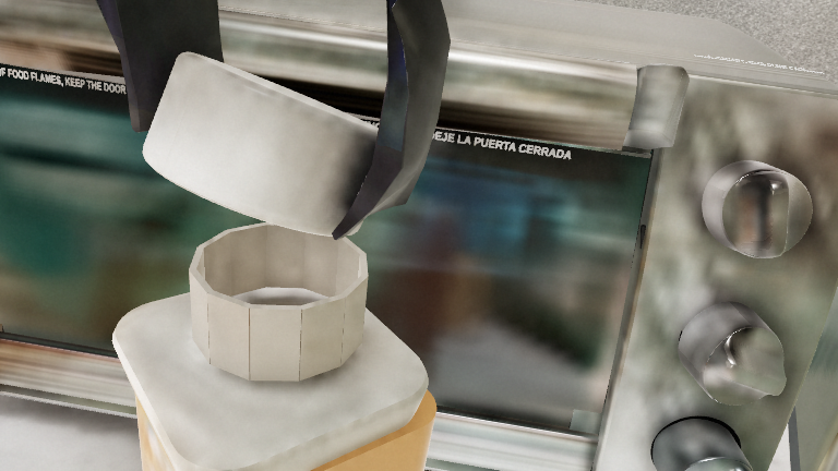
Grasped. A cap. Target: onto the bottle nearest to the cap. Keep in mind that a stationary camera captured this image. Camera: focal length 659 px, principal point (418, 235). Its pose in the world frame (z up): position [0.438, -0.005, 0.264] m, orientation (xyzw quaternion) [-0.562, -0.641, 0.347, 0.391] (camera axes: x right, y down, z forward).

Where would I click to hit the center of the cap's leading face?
(254, 194)

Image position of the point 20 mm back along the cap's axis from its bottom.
(291, 96)

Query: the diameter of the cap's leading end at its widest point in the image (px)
231 px

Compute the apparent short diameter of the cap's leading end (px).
43 px

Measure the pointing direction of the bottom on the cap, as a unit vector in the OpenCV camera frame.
[-0.38, 0.91, 0.16]

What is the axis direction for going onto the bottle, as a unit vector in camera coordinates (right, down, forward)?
[-0.11, 0.88, 0.45]

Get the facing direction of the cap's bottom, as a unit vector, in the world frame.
[0.29, -0.27, -0.92]

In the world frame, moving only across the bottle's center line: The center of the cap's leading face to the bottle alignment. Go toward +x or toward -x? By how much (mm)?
-x, 5 mm

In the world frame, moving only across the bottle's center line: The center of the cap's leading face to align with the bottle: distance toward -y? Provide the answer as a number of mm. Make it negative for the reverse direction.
-4

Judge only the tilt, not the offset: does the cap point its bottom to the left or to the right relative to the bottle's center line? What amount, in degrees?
Left, 19 degrees

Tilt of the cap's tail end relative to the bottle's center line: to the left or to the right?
Right

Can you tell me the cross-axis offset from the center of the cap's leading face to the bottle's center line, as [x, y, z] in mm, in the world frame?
[-5.1, 4.2, 0.0]

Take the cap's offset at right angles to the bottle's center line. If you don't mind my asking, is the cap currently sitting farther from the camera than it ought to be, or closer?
closer

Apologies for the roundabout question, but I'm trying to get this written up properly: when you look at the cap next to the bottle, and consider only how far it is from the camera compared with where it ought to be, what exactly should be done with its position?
Move it farther from the camera

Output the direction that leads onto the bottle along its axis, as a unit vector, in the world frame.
[0.00, 0.00, -1.00]

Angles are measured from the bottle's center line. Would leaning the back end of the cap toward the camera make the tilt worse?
No
